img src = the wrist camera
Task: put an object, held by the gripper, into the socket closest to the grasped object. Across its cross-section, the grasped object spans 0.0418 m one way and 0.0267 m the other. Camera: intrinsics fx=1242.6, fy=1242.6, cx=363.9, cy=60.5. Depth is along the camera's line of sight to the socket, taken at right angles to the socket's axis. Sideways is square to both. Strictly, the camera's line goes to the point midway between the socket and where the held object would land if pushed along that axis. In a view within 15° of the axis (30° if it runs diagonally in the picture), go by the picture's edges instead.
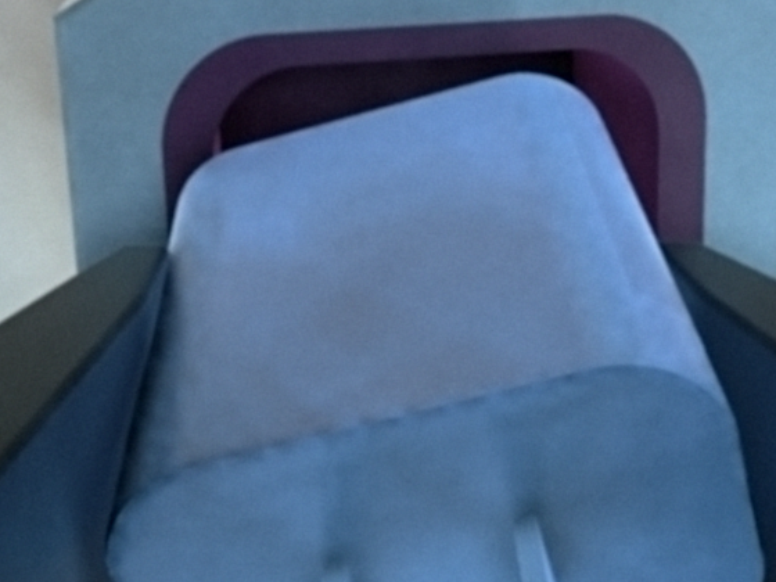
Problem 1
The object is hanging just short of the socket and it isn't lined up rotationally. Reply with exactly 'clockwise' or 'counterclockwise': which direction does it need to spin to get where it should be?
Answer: clockwise
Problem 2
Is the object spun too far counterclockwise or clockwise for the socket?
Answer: Counterclockwise
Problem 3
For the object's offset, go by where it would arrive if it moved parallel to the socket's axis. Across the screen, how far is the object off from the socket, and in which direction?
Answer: 4 mm to the left
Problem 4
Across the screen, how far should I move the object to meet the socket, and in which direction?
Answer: 4 mm to the right
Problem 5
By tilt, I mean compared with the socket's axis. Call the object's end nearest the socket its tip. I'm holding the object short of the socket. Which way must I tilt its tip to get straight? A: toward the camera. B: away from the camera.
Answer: B
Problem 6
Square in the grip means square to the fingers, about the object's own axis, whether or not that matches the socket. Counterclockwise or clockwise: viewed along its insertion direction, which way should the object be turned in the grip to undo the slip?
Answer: It should be turned clockwise in the grip.
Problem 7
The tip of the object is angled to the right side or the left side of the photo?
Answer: It is angled to the right side.
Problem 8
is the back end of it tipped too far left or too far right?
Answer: left
